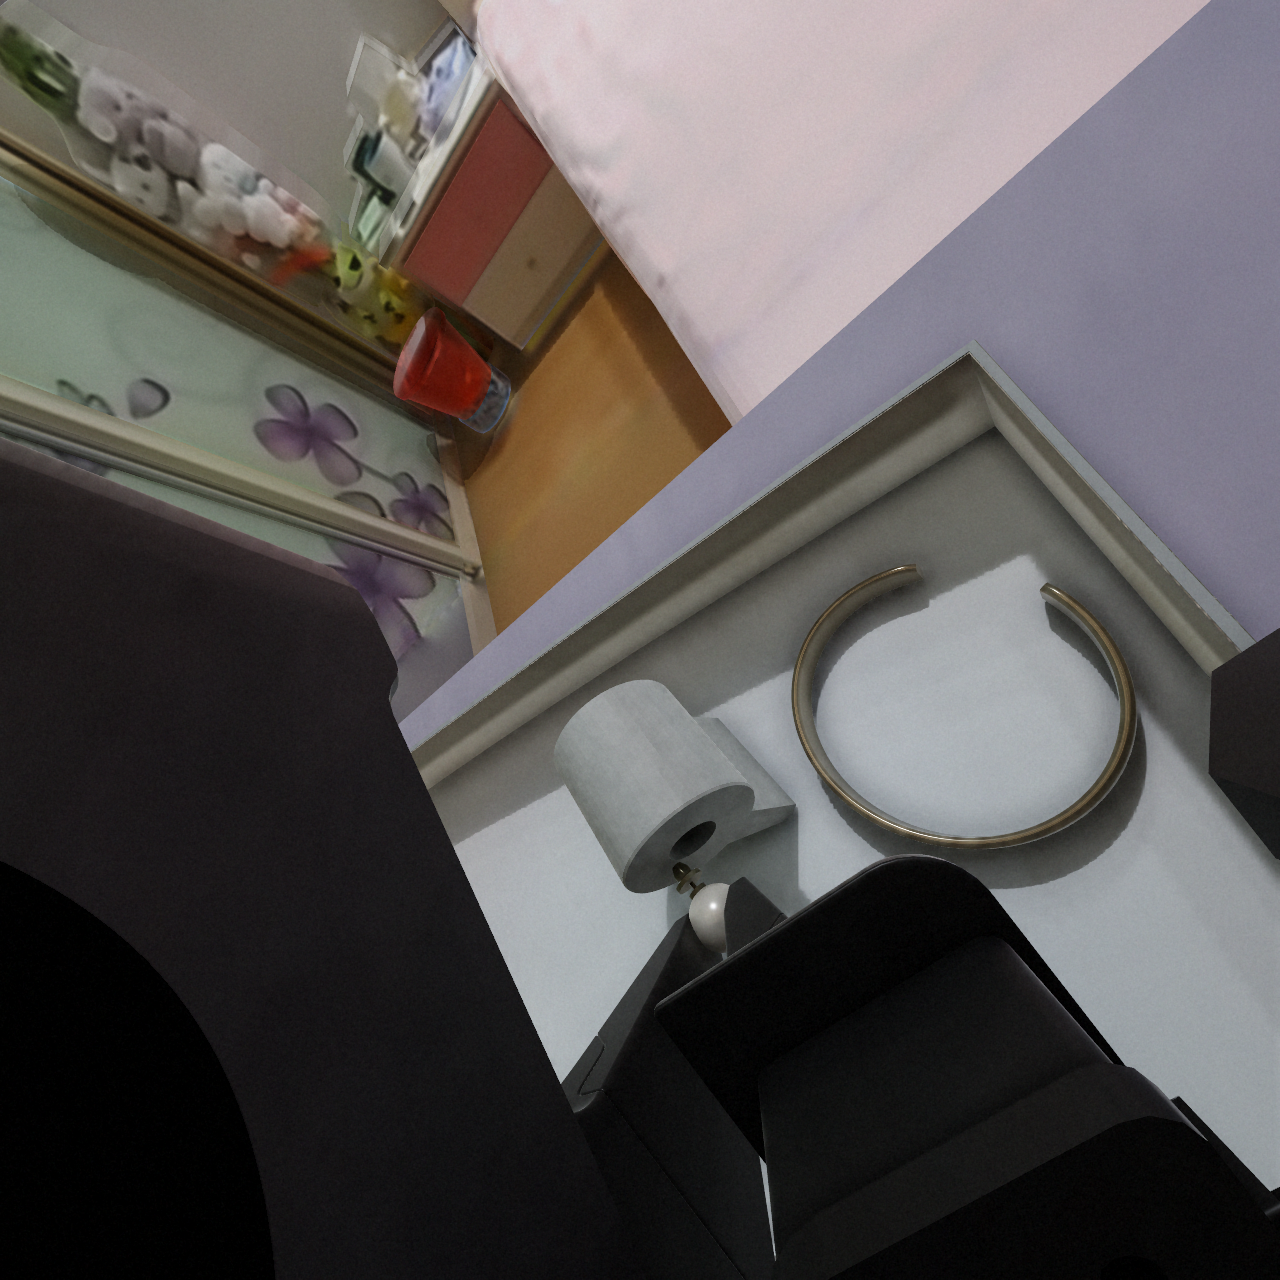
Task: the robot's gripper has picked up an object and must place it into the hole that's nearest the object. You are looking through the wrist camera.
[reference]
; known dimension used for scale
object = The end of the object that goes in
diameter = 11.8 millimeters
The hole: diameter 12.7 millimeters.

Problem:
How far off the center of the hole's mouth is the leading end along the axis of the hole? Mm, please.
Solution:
1.3 mm
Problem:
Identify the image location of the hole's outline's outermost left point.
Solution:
(670, 858)
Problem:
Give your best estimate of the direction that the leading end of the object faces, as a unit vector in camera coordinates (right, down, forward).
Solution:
[-0.63, -0.55, 0.56]
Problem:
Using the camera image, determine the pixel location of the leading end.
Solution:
(675, 865)
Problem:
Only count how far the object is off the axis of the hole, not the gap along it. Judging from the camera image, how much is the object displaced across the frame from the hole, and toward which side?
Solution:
6.2 mm toward the left
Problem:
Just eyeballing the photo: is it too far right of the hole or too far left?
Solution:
It's too far left.
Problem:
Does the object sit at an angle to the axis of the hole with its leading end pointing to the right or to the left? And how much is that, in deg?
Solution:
7 degrees left
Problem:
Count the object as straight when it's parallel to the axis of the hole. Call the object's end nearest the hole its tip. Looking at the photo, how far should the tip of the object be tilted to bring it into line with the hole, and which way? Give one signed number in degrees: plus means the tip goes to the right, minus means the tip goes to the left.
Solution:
7°
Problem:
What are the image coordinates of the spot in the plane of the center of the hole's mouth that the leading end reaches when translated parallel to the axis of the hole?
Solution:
(672, 860)
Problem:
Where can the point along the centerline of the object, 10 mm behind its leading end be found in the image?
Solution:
(706, 901)
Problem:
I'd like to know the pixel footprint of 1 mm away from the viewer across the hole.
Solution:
1.6
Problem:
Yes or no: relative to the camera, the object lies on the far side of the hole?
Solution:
Yes
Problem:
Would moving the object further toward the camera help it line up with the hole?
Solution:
Yes
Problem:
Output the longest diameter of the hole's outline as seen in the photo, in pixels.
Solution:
57
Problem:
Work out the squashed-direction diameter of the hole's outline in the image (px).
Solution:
21
